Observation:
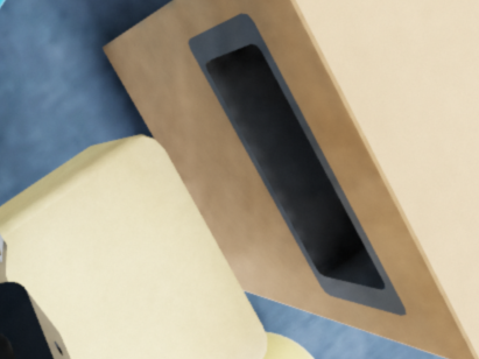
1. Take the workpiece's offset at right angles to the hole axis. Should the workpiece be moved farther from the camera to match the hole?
No
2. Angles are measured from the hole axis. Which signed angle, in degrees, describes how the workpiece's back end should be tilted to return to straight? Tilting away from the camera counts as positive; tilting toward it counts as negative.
+9°
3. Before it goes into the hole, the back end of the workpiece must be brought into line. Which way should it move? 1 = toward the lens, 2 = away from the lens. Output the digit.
2
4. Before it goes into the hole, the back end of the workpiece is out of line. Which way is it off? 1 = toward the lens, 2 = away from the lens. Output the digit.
1
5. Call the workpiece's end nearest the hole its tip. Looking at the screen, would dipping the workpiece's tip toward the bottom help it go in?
Yes
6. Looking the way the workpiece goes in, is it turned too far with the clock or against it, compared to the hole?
With it
